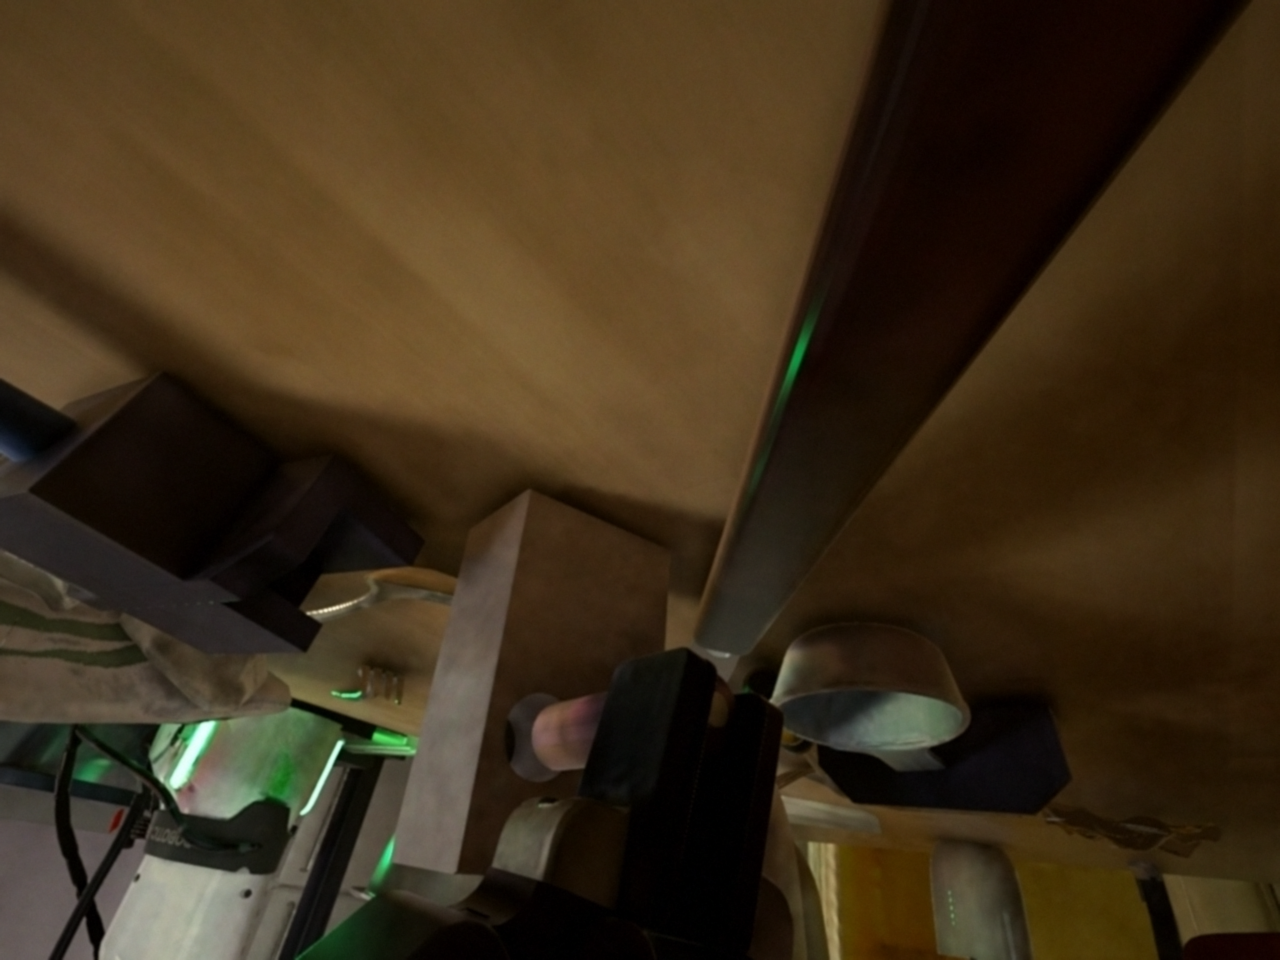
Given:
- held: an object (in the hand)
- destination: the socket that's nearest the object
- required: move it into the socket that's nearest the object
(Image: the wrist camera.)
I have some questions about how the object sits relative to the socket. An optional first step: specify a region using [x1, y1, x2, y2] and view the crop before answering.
[460, 640, 660, 840]
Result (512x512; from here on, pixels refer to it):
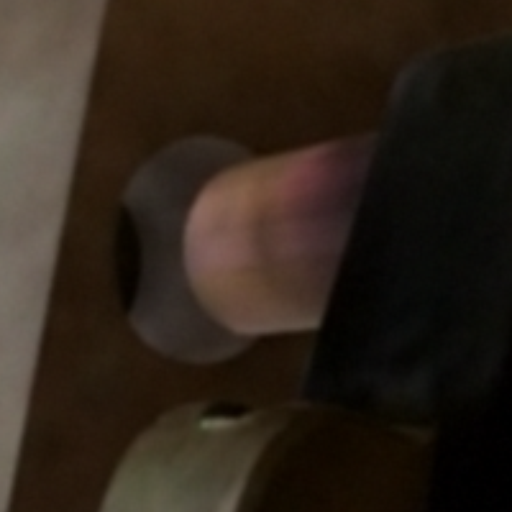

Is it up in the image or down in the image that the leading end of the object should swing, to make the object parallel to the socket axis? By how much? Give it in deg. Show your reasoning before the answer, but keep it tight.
Leading end at (249, 246)
10 mm back along its center line: (313, 235)
If it were straight, that would be at (313, 238)
The difference has a component of 2.6 px up in the image
At about 12.65 px/mm, that's 2.6 / 12.65 = 0.2 mm
Its tail end leans asin(0.2 / 10) = 1° that way, so its leading end points down in the image
=> Up, 1 degree

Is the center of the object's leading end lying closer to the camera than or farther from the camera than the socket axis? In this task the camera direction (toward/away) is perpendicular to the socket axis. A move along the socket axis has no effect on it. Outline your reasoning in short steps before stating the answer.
Leading end at (249, 246), socket at (205, 246)
Gap along the axis ≈ 11.1 mm
Pushed straight in, it lands at (185, 255)
Its miss has a component of 20.4 px closer to the camera
Scale that way ≈ 9.22 px/mm
Offset = 20.4 / 9.22 = 2.2 mm
=> Closer

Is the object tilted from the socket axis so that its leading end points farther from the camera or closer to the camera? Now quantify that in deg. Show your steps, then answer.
If it were straight, the object would be seen about 33° from end-on
It's seen about 33° from end-on
Its tail end leans 33 - 33 = 0°
=> 0 degrees

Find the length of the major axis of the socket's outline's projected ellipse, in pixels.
228 px

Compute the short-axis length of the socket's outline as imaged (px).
181 px

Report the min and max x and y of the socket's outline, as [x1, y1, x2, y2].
[111, 136, 292, 363]

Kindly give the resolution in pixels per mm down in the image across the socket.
11.3

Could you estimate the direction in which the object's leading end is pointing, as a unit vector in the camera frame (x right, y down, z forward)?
[-0.64, 0.38, 0.67]

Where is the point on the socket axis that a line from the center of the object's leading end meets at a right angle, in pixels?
(269, 237)
